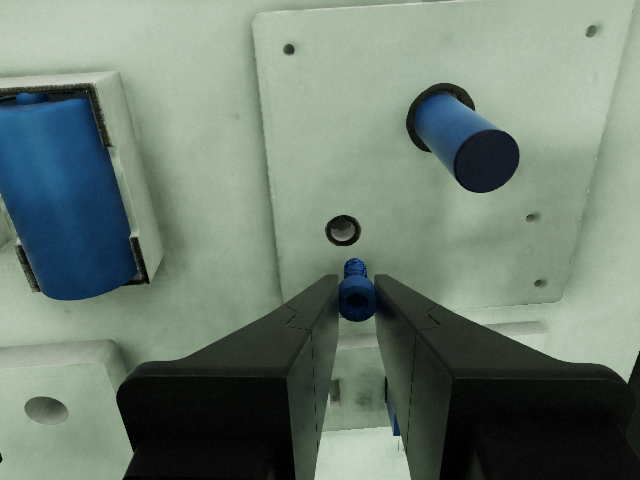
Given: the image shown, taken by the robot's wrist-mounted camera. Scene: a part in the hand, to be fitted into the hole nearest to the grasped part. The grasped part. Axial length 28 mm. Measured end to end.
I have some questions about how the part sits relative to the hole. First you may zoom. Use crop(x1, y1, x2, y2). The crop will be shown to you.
crop(260, 200, 420, 360)
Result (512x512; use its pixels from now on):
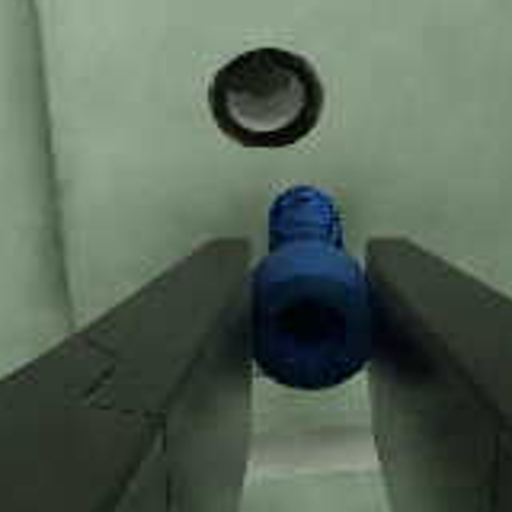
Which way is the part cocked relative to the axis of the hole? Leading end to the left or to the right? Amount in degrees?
3° right
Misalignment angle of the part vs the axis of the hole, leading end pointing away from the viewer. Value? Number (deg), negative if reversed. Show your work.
Leading end at x=303, y=219
20 mm back along its center line: x=308, y=297
If it were straight, that would be at x=327, y=325
The difference has a component of 29.7 px toward the viewer
At about 8.23 px/mm, that's 29.7 / 8.23 = 3.6 mm
Its rear end leans asin(3.6 / 20) = 10° that way, so its leading end points away from the viewer
Answer: 10
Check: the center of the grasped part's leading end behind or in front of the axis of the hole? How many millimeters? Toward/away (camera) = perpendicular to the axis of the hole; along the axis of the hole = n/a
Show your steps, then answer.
Leading end at x=303, y=219, hole at x=266, y=100
Gap along the axis ≈ 7.0 mm
Pushed straight in, it lands at x=296, y=187
Its miss has a component of 91.4 px away from the viewer
Scale that way ≈ 7.66 px/mm
Offset = 91.4 / 7.66 = 11.9 mm
Answer: 11.9 mm behind
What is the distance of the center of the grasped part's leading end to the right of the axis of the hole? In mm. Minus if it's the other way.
1.3
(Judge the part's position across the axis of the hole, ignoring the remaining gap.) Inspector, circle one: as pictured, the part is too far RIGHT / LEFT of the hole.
Right
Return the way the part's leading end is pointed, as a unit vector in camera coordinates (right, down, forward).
[0.05, -0.33, 0.94]
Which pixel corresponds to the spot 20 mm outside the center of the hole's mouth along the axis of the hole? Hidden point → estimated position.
x=285, y=192
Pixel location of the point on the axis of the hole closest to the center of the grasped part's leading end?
x=272, y=129
